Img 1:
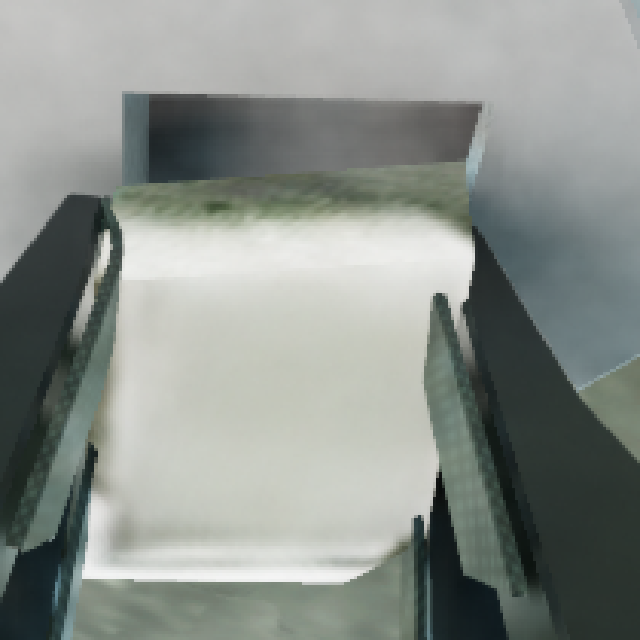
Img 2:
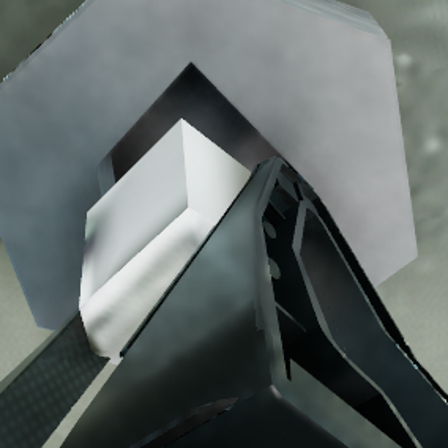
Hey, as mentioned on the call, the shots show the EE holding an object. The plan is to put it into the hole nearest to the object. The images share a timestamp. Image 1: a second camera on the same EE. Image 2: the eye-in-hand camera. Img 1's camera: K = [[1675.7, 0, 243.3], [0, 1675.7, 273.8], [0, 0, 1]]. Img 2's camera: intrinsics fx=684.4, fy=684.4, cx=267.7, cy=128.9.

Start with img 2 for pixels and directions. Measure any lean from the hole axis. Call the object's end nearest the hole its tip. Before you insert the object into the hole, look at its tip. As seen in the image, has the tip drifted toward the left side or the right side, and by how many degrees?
The left side, 8.4 degrees
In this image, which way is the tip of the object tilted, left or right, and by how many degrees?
Left, 8.4 degrees
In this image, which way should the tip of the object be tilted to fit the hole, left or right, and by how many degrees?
Right, 8.4 degrees
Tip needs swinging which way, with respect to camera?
Away from the camera.
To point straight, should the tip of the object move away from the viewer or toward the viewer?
away
